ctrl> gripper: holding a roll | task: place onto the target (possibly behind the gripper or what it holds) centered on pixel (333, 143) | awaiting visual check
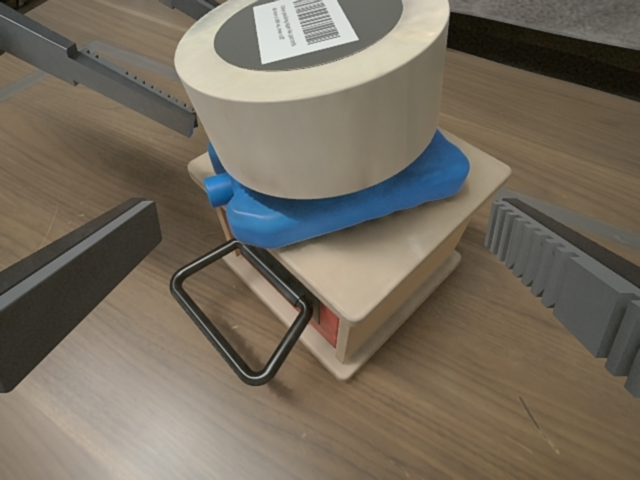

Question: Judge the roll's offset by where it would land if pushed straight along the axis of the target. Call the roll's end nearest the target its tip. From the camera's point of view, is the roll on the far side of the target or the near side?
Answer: The far side
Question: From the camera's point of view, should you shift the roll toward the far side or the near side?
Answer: The near side
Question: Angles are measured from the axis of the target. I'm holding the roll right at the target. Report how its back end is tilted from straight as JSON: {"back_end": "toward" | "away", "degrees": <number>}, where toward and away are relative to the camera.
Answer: {"back_end": "away", "degrees": 2.7}
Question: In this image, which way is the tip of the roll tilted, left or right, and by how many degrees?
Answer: Right, 9.7 degrees
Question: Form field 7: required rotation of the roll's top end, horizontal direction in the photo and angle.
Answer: Right, 9.7°
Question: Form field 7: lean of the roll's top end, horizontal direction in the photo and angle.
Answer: Left, 9.7°
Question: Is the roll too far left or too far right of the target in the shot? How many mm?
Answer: Left, 6 mm
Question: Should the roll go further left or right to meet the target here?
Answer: right
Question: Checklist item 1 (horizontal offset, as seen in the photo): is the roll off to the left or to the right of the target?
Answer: Left
